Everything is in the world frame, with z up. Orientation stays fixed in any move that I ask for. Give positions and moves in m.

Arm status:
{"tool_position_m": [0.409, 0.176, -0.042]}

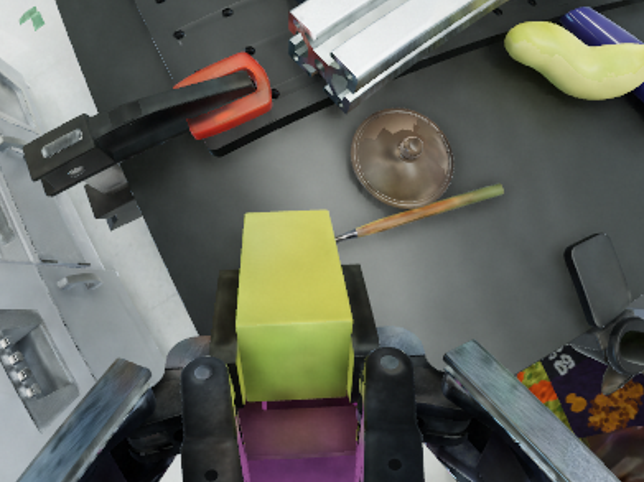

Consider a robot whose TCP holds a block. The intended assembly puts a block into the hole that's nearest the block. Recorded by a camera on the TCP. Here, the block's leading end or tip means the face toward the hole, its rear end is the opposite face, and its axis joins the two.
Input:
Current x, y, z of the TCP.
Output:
[0.409, 0.176, -0.042]
